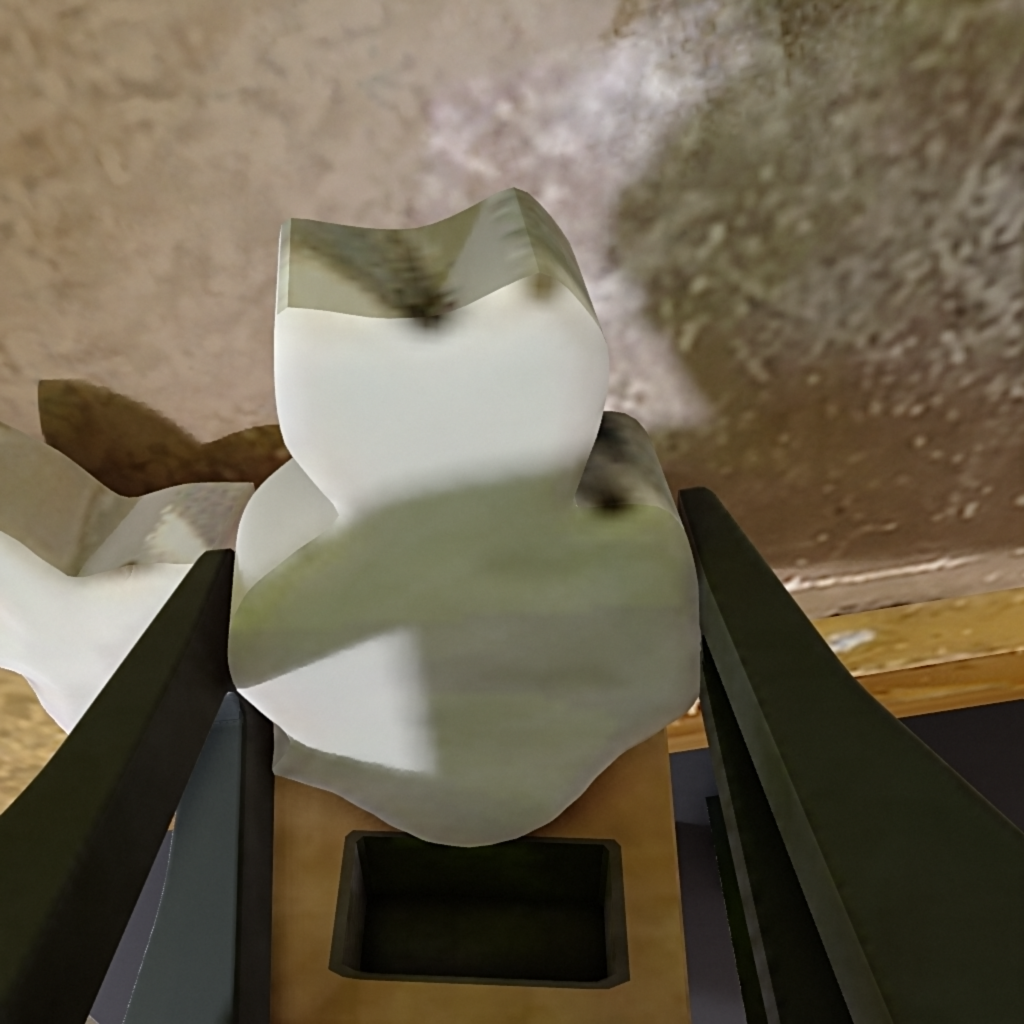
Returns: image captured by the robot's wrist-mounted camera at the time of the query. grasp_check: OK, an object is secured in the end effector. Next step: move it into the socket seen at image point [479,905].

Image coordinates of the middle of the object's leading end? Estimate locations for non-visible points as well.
[472, 799]
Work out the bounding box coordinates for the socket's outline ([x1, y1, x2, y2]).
[333, 835, 616, 983]
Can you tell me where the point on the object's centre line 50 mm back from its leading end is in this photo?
[454, 531]
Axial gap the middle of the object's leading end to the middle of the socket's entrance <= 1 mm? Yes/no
Yes
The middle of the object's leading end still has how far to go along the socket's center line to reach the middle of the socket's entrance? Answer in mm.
1 mm
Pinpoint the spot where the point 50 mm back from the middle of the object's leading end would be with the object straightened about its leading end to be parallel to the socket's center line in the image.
[455, 508]
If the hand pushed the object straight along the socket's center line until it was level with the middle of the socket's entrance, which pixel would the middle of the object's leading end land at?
[472, 803]
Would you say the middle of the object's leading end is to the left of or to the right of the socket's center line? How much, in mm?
0 mm
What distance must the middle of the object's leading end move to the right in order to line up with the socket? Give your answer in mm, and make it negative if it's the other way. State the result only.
0
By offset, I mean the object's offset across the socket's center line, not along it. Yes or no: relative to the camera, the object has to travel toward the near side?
Yes
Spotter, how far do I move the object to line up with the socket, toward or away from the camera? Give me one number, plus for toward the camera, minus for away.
+14 mm
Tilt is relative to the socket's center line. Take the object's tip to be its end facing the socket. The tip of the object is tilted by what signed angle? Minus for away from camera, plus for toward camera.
-4°
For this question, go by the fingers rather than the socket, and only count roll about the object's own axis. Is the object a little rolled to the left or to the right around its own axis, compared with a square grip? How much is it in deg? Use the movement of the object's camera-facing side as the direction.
Right, 3 degrees
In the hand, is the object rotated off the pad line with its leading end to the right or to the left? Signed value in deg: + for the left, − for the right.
+7
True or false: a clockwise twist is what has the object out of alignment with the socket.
False
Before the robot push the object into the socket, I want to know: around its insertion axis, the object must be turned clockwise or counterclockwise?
Clockwise
